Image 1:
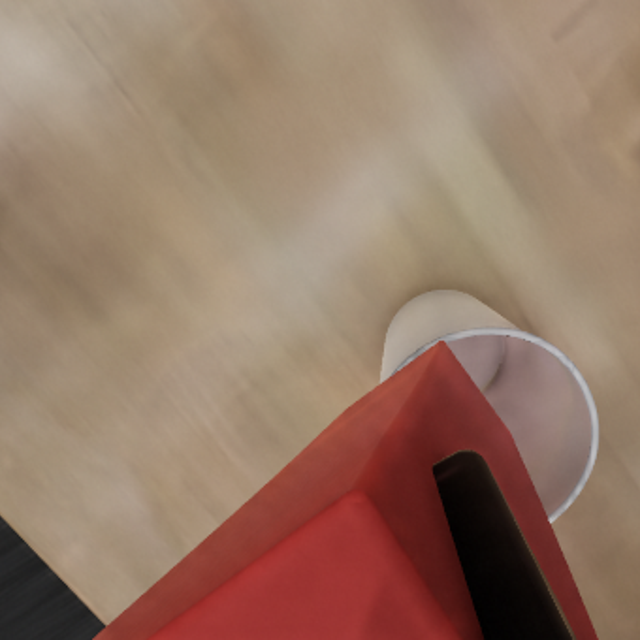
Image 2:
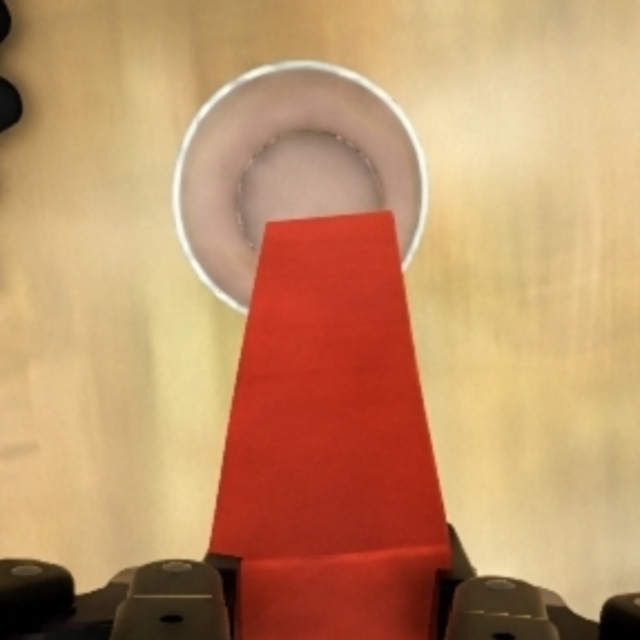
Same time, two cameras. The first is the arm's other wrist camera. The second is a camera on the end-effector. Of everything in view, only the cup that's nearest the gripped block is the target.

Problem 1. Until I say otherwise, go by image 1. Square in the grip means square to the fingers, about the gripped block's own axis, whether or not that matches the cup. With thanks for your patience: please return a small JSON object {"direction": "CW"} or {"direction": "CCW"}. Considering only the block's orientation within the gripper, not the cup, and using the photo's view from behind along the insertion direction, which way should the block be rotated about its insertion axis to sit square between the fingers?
{"direction": "CW"}
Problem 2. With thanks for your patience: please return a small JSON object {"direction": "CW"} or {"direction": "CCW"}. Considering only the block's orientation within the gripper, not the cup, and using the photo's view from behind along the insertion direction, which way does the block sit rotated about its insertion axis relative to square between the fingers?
{"direction": "CCW"}
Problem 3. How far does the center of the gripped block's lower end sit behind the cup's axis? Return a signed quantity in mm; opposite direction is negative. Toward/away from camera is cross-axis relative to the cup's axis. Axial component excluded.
-20
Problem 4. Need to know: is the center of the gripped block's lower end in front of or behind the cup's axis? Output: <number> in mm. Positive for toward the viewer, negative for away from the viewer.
20
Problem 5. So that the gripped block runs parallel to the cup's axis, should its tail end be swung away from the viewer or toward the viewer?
away
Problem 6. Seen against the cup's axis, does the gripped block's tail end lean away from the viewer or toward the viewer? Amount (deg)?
toward, 20°
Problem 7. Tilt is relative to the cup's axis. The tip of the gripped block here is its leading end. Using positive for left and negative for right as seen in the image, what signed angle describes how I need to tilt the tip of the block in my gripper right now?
4°
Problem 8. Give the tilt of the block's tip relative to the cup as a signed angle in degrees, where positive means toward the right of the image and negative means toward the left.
+4°
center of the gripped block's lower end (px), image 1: [428, 421]
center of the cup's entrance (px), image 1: [484, 443]
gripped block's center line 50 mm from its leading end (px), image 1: [416, 466]
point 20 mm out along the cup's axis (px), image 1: [500, 478]
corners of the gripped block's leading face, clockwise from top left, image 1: [347, 407], [442, 338], [512, 435], [413, 507]
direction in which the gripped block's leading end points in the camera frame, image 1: [0.10, 0.13, 0.99]
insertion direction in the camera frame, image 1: [-0.09, -0.17, 0.98]
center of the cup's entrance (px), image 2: [300, 197]
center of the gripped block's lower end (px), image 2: [335, 272]
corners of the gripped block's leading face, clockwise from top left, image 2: [265, 221], [393, 209], [400, 321], [280, 332]
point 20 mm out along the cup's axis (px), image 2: [297, 195]
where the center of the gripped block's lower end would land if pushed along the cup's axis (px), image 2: [335, 271]
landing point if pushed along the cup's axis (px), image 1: [424, 407]
